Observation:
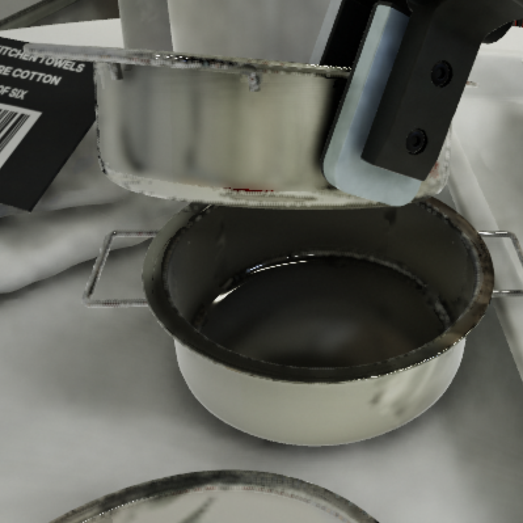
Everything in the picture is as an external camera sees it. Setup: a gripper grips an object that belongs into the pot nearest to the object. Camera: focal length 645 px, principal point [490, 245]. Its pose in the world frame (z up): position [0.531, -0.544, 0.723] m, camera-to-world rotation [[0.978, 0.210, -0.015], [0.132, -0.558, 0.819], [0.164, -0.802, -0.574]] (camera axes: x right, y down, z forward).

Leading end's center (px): [287, 184]
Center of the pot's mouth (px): [330, 255]
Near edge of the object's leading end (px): [281, 212]
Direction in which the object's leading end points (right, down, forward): [-0.08, 0.97, 0.22]
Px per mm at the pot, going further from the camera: 2.0
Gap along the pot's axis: 25.4 mm
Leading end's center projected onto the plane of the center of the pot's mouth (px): [288, 257]

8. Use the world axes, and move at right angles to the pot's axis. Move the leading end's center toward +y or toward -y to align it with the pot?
+y

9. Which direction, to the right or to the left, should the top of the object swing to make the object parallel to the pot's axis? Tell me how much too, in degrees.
Left, 1°

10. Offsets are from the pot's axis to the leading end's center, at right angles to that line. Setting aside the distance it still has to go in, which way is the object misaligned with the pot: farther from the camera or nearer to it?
Nearer

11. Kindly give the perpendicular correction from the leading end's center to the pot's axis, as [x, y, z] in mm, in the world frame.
[10.9, 5.1, 0.0]

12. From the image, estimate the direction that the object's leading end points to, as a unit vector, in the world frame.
[0.12, -0.38, -0.92]

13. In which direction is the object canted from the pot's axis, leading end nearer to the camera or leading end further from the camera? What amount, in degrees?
Nearer, 23°

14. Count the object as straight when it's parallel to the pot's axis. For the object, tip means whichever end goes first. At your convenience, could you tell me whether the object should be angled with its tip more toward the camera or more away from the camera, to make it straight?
Away

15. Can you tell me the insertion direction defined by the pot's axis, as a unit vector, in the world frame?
[0.00, 0.00, -1.00]
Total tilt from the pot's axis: 23°
